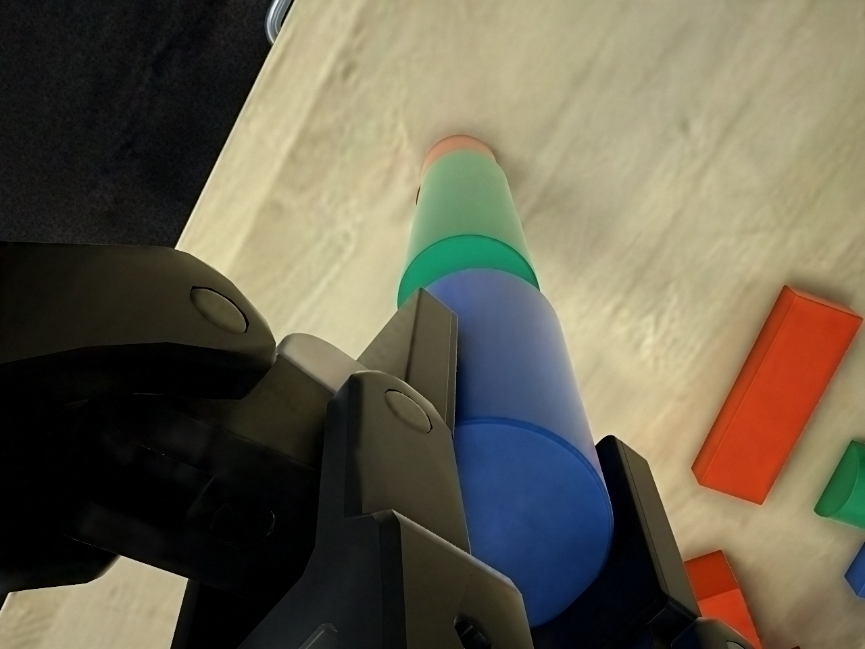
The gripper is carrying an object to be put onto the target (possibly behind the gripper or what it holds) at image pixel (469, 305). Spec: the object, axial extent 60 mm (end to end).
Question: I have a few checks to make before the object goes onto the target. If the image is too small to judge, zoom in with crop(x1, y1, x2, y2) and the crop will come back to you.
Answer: crop(220, 30, 750, 560)
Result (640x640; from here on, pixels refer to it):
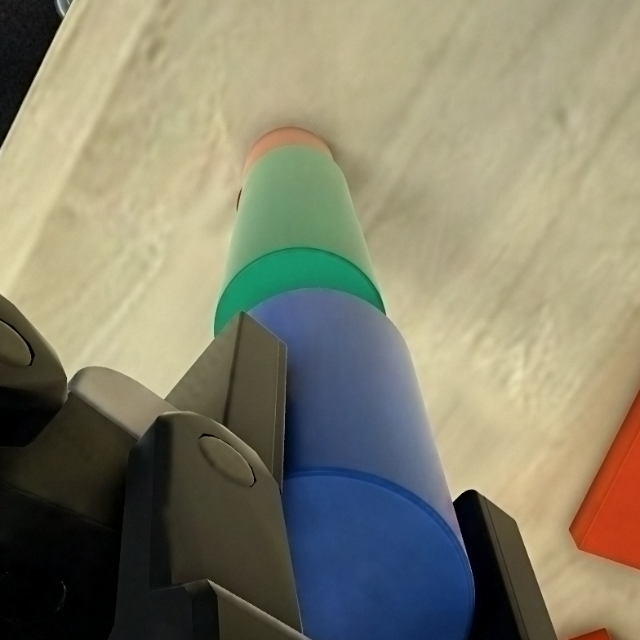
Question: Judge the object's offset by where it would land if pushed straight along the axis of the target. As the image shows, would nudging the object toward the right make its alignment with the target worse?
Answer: Yes
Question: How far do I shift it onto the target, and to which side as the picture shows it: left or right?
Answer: 1.7 mm to the left
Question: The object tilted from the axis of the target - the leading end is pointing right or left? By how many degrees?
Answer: 1° right
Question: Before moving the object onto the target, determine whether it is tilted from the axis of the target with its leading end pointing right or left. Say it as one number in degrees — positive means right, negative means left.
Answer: +1
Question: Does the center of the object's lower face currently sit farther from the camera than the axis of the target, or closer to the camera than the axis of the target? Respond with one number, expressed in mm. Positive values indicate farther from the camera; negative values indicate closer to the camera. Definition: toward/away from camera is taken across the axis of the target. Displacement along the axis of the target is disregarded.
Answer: -0.4
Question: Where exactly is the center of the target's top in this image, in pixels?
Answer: x=300, y=333
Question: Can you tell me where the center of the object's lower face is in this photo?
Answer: x=314, y=382
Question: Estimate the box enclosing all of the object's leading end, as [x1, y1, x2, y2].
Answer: [214, 286, 413, 471]
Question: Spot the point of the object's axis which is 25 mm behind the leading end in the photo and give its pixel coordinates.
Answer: x=316, y=454
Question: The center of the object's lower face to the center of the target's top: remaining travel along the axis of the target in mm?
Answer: 23.9 mm
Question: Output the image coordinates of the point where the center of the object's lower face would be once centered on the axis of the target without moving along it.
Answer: x=302, y=385
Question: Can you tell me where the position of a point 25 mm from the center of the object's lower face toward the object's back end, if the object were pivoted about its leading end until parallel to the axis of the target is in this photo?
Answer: x=318, y=454
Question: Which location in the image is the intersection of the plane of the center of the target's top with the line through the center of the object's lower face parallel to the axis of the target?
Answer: x=310, y=330
